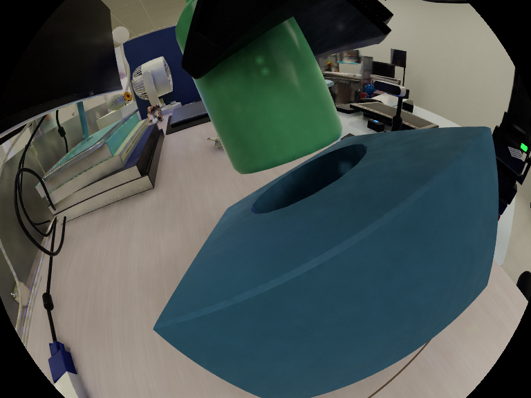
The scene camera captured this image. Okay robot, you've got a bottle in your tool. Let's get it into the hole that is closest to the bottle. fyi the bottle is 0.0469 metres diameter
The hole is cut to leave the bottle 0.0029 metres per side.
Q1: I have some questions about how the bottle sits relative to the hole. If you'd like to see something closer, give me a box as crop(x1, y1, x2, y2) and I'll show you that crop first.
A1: crop(120, 0, 390, 270)
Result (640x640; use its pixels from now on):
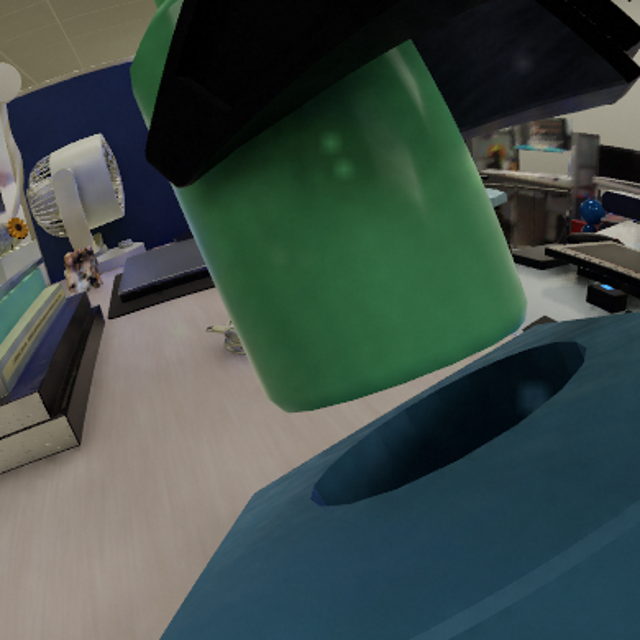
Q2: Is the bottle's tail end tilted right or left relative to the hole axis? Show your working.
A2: Leading end at [399, 356]
30 mm back along its center line: [333, 197]
If it were straight, that would be at [308, 215]
The difference has a component of 29.4 px right
At about 5.8 px/mm, that's 29.4 / 5.8 = 5.1 mm
Its tail end leans asin(5.1 / 30) = 10° that way, so its leading end points left
Answer: right
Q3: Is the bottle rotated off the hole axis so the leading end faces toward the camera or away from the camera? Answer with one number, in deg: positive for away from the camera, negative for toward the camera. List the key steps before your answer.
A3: If it were straight, the bottle would be seen about 87° from end-on
It's seen about 81° from end-on
Its tail end leans 87 - 81 = 6° toward the camera, so its leading end points away from the camera
Answer: 6
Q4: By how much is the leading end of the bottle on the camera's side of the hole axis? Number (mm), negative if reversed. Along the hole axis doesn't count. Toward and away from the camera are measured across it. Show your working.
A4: Leading end at [399, 356], hole at [443, 414]
Gap along the axis ≈ 12.1 mm
Pushed straight in, it lands at [434, 415]
Its miss has a component of 3.2 px away from the camera
Scale that way ≈ 1.16 px/mm
Offset = 3.2 / 1.16 = 2.8 mm
Answer: -2.8
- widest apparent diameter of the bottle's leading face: 269 px
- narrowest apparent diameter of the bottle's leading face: 43 px
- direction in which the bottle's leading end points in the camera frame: [0.38, 0.86, 0.33]
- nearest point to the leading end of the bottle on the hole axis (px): [407, 353]
